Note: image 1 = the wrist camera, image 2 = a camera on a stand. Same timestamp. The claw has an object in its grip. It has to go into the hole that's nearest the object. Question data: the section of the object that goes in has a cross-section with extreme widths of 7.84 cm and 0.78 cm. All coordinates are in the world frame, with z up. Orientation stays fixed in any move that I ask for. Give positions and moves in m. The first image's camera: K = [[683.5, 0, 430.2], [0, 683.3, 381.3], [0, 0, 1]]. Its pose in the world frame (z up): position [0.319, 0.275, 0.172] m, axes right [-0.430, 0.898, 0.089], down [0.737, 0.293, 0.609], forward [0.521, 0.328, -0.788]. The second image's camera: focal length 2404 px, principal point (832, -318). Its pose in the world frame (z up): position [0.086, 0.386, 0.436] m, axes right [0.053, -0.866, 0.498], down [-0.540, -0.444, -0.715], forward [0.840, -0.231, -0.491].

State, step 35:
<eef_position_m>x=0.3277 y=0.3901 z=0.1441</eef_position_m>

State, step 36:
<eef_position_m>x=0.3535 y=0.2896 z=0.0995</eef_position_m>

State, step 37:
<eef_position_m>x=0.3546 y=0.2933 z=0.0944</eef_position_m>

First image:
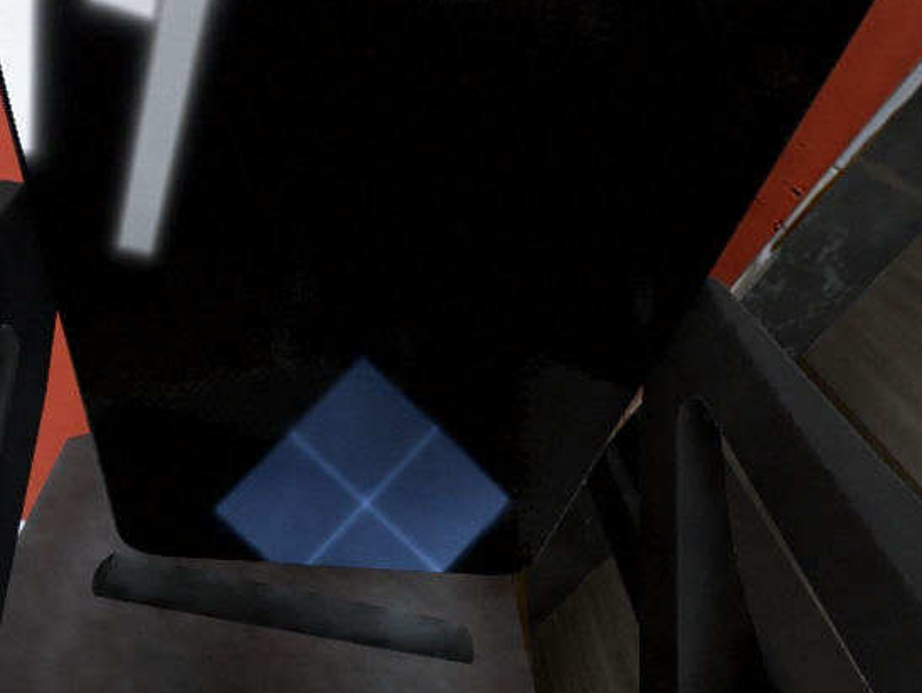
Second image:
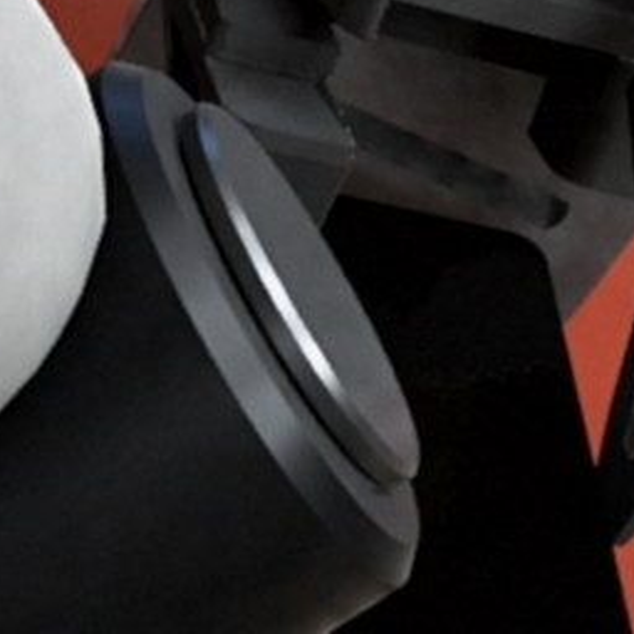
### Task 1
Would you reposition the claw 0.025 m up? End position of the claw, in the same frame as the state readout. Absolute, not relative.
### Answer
x=0.3546 y=0.2933 z=0.1194

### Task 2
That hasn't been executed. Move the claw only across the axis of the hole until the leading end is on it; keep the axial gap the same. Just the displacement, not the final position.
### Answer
x=0.0000 y=-0.0005 z=0.0019

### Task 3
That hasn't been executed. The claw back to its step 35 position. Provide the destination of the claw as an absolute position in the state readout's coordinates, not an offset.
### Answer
x=0.3277 y=0.3901 z=0.1441
